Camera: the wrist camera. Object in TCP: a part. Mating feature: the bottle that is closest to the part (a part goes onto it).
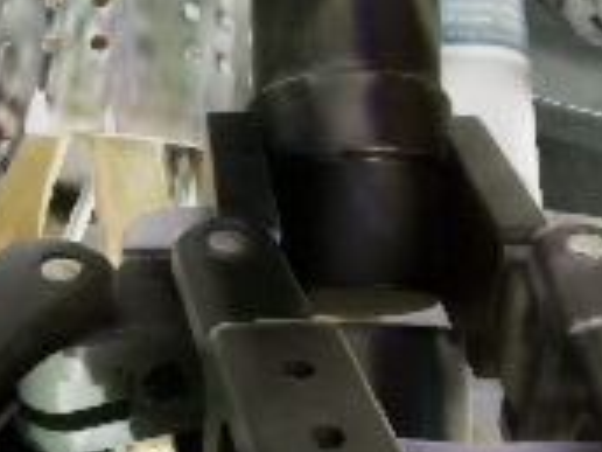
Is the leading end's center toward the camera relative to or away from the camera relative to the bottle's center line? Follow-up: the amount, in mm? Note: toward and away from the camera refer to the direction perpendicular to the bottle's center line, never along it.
Unclear from this view: probably between 13 mm toward and 1 mm toward. I'd look again from closer, or from another side.
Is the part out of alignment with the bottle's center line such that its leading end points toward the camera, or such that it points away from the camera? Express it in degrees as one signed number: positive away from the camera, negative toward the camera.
-4.4
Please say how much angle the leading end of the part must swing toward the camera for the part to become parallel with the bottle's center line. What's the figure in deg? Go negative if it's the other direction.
-4.4
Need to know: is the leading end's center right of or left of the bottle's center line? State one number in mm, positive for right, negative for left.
0
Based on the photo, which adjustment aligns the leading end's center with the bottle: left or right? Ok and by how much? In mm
0 mm
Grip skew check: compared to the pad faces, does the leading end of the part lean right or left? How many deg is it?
Can't tell exactly from this view: somewhere between 31.0° left and 16.0° right. I'd look again from closer, or from another side.
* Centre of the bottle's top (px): (352, 303)
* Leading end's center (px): (352, 331)
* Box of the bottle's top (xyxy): [266, 286, 442, 318]
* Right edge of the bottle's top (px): (444, 303)
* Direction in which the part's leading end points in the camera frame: [0.02, -0.97, 0.23]
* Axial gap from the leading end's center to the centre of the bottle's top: 5 mm
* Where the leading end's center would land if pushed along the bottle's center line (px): (351, 297)
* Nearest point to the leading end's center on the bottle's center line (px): (353, 336)
